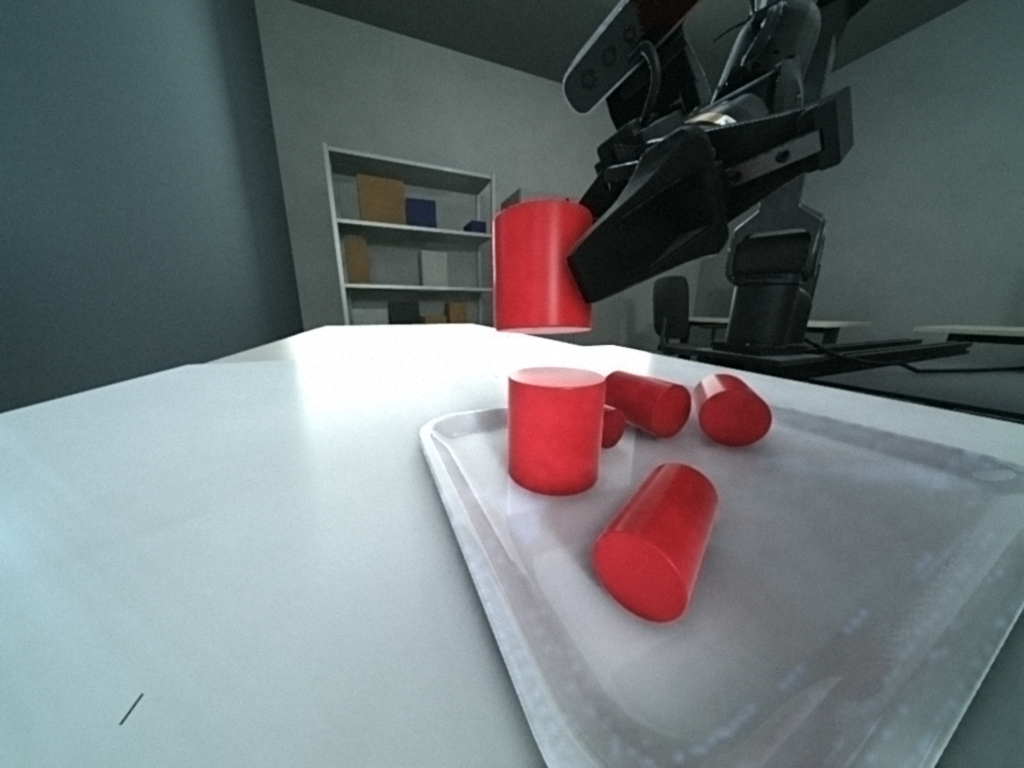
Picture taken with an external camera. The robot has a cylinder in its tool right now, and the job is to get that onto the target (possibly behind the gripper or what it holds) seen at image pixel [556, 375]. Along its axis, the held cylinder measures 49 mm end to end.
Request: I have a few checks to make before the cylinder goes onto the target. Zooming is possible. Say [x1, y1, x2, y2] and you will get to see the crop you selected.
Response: [430, 180, 680, 430]
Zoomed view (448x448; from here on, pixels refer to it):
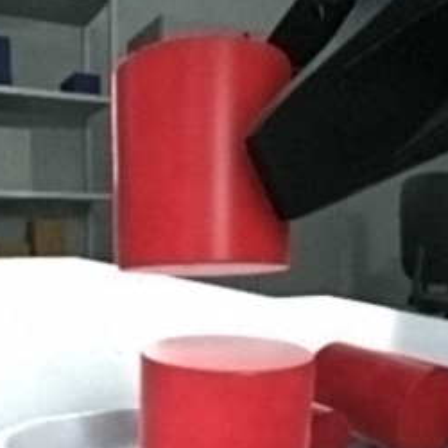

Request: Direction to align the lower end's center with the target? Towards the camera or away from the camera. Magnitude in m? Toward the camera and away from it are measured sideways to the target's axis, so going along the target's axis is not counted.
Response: towards, 0.008 m

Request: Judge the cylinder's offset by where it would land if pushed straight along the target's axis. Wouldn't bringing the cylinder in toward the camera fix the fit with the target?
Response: Yes

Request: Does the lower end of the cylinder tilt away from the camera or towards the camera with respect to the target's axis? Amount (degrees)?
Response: towards, 8 deg

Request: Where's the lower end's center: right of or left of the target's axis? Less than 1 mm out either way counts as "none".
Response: left

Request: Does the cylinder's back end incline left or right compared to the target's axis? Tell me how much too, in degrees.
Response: left, 2 deg
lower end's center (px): (201,270)
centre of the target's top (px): (225,349)
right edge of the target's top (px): (315,352)
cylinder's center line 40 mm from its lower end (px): (200,113)
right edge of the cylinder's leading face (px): (288,268)
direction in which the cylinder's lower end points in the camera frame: [0.02, 0.99, 0.10]
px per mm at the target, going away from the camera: 0.8
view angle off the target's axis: 78 deg
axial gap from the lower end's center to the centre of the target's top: 0.020 m
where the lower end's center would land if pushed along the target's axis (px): (199,342)
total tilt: 8 deg
